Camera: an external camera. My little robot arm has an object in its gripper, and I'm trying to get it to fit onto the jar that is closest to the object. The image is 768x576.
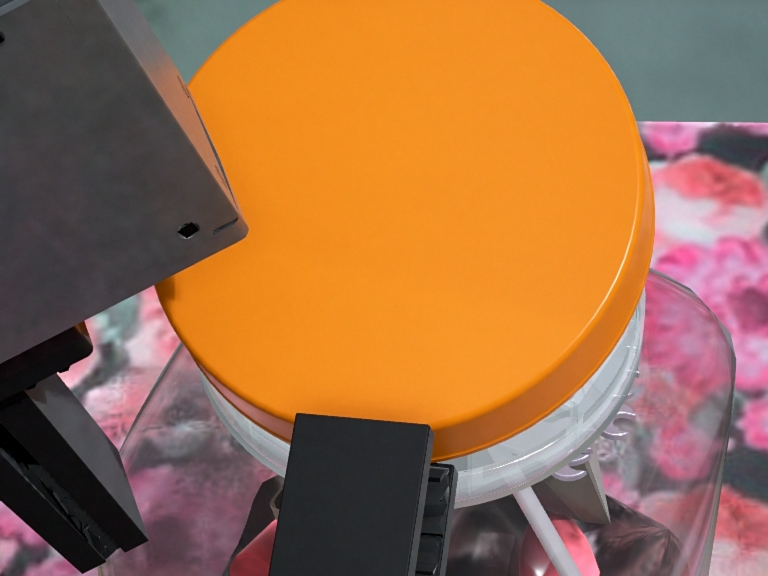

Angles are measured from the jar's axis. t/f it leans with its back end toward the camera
true

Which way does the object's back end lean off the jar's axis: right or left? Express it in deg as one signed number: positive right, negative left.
-9

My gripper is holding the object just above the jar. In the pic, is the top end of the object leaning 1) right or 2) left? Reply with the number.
2

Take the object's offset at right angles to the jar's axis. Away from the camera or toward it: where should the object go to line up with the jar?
Away from it

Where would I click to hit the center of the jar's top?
(415, 273)

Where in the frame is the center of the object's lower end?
(404, 225)

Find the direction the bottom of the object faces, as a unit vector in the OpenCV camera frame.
[0.19, 0.35, 0.92]

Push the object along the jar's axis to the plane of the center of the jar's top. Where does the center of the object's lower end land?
(407, 279)
